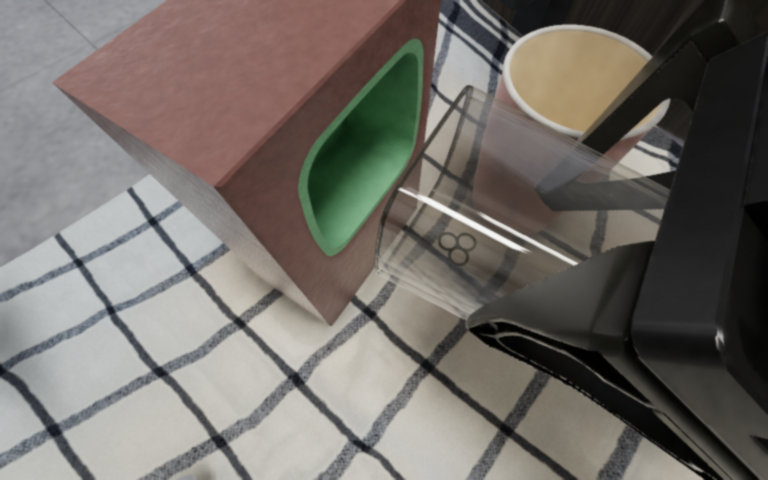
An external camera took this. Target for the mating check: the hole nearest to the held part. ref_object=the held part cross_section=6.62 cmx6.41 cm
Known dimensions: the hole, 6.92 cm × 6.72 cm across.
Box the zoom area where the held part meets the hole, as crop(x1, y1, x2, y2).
crop(130, 0, 560, 430)
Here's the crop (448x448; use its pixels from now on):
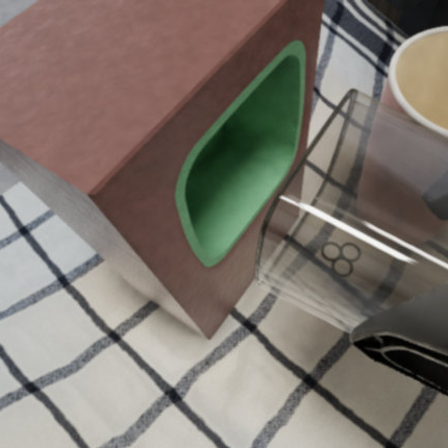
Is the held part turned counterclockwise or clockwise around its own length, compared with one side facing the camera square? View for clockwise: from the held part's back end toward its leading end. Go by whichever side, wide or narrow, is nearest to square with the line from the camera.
Clockwise
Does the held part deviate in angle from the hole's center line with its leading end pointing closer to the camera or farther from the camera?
Closer
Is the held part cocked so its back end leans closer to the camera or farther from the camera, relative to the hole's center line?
Farther
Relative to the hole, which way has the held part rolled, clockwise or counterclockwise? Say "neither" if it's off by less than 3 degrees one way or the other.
neither
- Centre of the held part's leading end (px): [301, 195]
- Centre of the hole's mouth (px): [251, 168]
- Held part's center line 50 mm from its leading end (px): [429, 262]
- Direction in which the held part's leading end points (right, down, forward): [-0.86, -0.48, 0.18]
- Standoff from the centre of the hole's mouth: 23 mm
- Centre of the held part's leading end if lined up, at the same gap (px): [302, 195]
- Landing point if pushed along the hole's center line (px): [250, 168]
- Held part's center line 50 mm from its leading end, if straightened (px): [430, 265]
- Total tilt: 4 degrees
